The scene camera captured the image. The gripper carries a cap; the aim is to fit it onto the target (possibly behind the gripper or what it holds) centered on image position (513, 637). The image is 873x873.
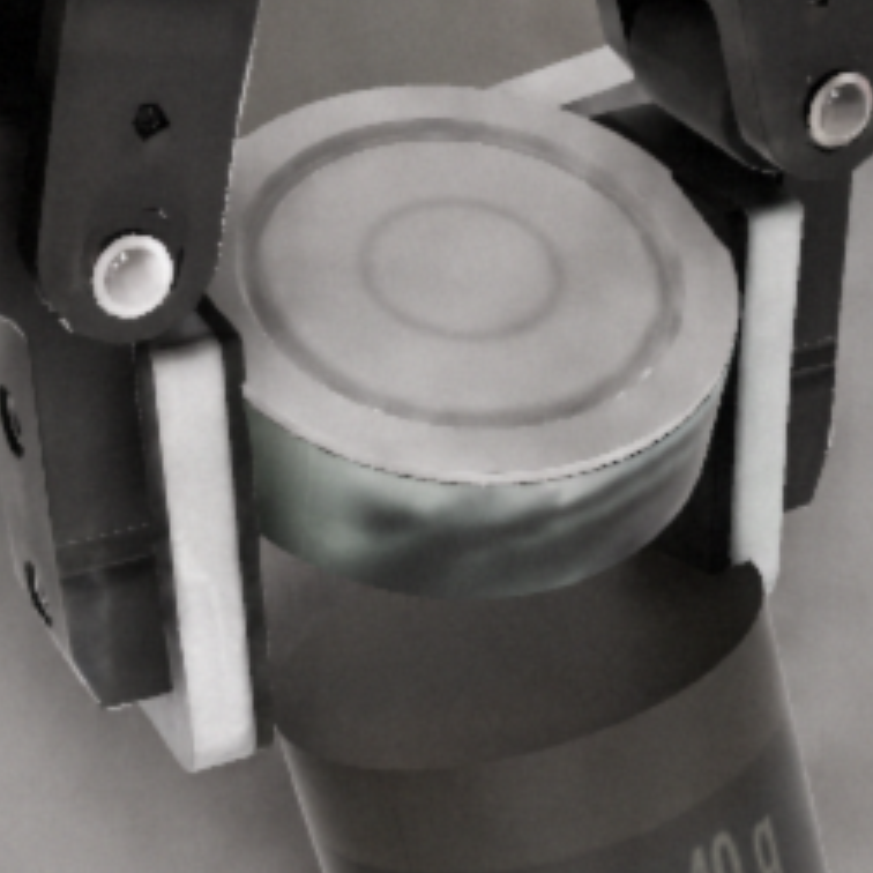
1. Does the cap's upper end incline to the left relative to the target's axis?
No
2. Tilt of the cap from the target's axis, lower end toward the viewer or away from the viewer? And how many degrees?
Away, 29°
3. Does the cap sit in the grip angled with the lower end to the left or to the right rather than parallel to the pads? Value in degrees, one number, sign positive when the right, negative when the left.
1
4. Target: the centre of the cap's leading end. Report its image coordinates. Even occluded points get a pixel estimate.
[444, 393]
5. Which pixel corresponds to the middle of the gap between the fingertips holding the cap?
[441, 644]
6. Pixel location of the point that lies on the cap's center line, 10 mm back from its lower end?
[458, 295]
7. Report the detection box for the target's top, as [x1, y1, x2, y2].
[269, 524, 763, 767]
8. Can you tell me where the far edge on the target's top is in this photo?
[487, 544]
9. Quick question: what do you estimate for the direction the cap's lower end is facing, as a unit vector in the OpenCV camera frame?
[-0.13, 0.62, 0.77]
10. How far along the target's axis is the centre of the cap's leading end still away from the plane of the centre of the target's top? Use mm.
21.1 mm
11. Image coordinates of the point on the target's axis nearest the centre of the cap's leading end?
[445, 391]
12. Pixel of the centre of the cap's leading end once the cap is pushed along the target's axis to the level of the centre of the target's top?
[513, 639]
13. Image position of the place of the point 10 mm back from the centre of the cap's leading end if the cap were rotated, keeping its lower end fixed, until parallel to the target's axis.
[410, 268]
